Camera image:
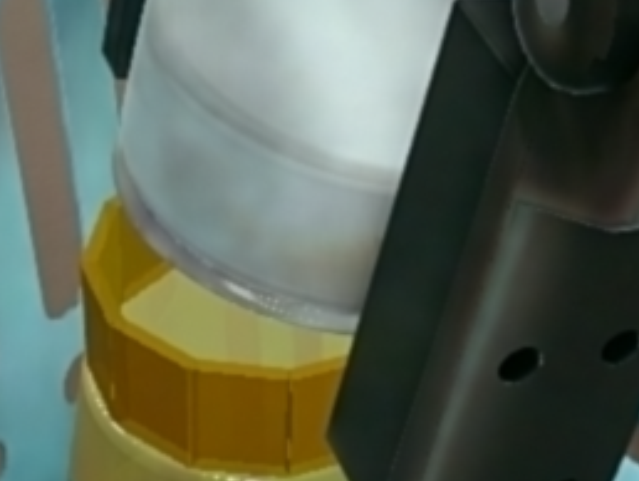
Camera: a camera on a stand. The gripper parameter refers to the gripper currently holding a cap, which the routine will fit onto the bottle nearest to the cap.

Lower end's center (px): (336, 192)
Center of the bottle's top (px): (273, 253)
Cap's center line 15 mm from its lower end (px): (373, 61)
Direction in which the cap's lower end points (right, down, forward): [-0.36, 0.75, 0.55]
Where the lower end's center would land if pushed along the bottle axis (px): (333, 245)
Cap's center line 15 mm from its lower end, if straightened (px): (344, 58)
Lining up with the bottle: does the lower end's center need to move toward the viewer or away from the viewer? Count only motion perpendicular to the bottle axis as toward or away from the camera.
Toward
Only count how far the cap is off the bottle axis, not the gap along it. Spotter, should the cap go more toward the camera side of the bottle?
Yes
